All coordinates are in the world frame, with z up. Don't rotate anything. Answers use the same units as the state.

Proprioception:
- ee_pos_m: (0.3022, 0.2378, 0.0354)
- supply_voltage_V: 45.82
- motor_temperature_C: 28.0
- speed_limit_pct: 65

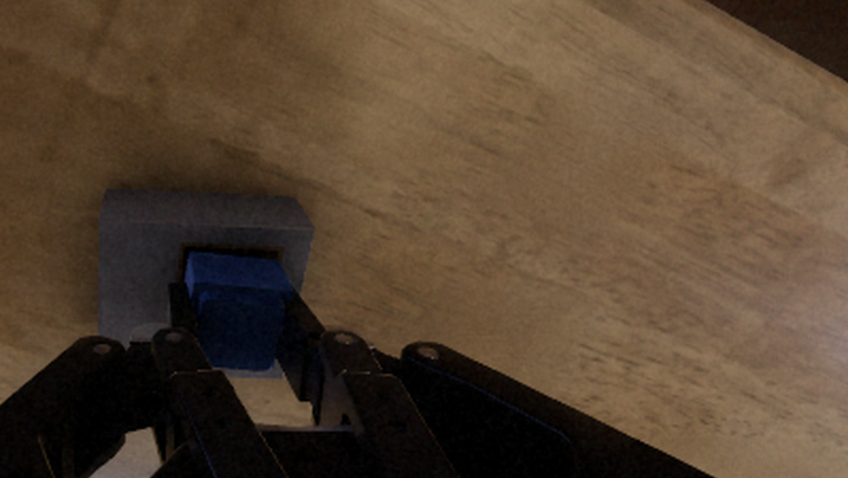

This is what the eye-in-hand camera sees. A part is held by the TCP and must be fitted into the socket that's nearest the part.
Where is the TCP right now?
(0.3022, 0.2378, 0.0354)

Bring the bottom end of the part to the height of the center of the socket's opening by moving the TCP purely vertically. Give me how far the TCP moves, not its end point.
(0.0000, 0.0000, -0.0034)
